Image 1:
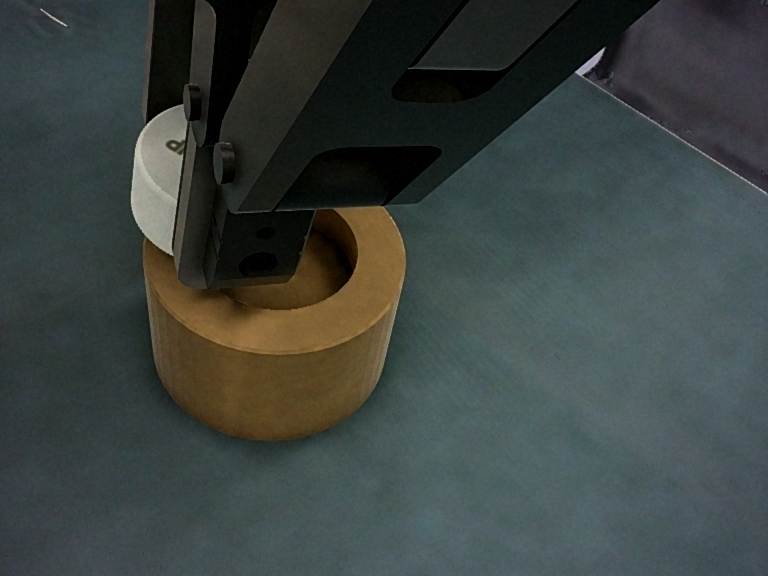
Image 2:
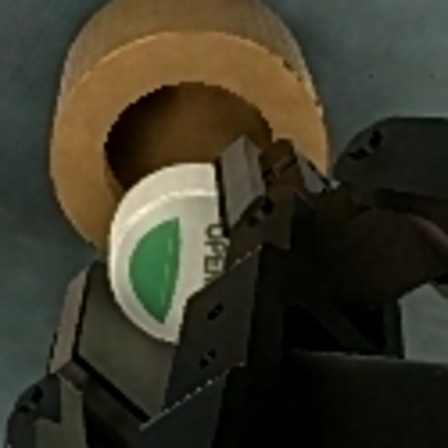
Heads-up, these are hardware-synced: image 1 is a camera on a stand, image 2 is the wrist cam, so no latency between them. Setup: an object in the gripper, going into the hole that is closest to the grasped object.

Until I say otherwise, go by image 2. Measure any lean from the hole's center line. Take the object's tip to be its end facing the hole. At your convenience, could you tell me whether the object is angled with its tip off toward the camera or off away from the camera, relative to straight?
Away
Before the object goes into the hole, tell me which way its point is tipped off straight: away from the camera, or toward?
Away
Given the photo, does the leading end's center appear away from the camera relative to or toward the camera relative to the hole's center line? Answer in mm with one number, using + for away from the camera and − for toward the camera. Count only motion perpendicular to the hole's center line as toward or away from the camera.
14.3
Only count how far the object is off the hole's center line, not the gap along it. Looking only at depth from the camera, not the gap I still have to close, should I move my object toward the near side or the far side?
Toward the near side.
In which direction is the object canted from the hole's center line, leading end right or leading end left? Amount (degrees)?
0°
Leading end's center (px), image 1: x=212, y=205
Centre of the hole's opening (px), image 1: x=277, y=246
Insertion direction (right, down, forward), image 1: [-0.14, 0.64, 0.75]
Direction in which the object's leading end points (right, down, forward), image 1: [-0.26, 0.59, 0.76]
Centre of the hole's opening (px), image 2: x=190, y=162
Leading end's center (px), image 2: x=193, y=240
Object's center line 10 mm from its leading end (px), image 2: x=195, y=263
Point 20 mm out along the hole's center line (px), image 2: x=195, y=216
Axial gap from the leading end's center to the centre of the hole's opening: 4.2 mm
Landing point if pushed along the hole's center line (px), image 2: x=192, y=229
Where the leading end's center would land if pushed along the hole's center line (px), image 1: x=213, y=220
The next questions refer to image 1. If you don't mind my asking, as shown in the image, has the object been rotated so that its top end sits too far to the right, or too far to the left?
Its top end sits 7° too far to the right.
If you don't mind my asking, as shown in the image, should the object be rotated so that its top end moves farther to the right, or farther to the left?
Its top end should move 7° farther to the left.
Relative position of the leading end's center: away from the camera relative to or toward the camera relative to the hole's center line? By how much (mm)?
Away, 6.6 mm
